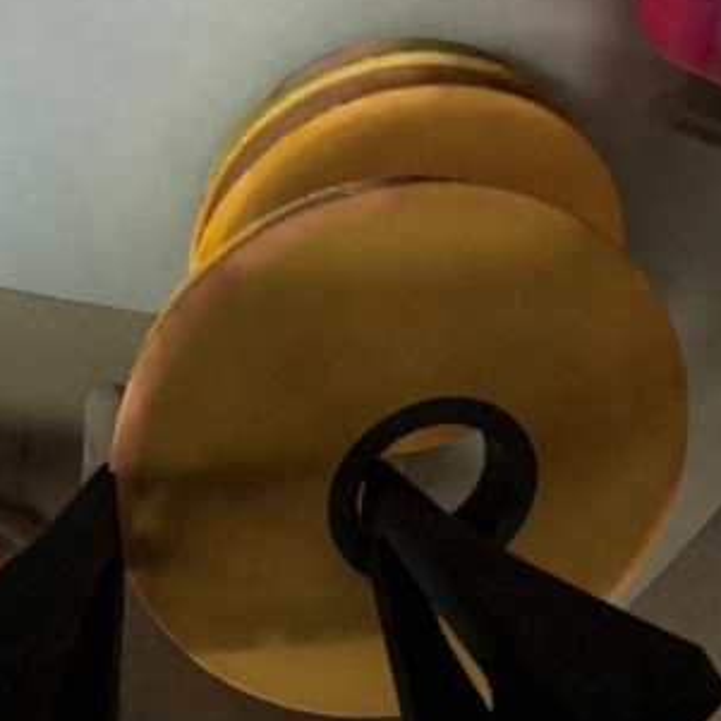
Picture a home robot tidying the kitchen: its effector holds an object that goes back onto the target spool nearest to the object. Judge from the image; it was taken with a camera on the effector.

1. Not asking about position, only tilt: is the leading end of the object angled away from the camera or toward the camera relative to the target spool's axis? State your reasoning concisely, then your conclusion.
If it were straight, the object would be seen about 53° from end-on
It's seen about 32° from end-on
Its back end leans 53 - 32 = 21° toward the camera, so its leading end points away from the camera
Answer: Away
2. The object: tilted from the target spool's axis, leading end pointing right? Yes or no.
No
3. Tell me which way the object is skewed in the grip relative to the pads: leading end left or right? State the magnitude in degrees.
2 degrees left
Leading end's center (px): (414, 465)
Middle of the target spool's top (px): (423, 303)
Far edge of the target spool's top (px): (469, 437)
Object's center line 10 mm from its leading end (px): (429, 486)
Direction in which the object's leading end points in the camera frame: [-0.23, -0.09, 0.97]
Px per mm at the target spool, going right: 3.8
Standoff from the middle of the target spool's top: 49.2 mm
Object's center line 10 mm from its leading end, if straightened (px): (427, 501)
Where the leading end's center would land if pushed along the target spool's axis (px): (366, 323)
